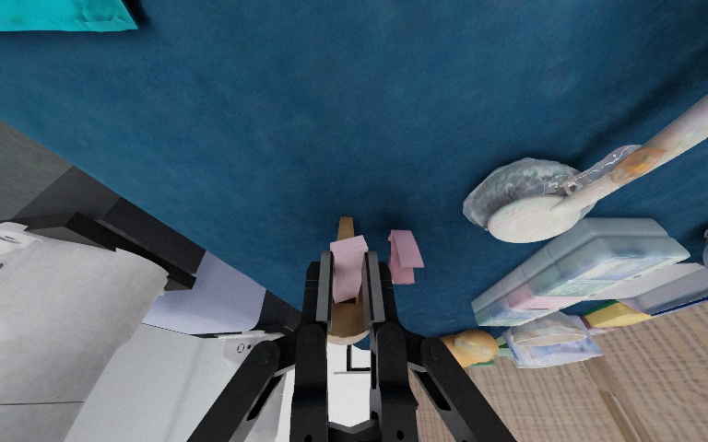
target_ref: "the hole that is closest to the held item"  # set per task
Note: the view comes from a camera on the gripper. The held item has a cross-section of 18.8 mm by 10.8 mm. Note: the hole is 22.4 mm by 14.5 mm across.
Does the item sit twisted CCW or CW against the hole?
It sits twisted 18.8° CCW.
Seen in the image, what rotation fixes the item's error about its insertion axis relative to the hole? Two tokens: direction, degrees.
clockwise 18.8
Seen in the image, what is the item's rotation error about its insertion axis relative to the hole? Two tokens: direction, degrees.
anticlockwise 18.8
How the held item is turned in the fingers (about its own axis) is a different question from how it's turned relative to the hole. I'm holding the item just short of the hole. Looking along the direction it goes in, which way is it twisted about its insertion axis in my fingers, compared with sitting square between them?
Counterclockwise
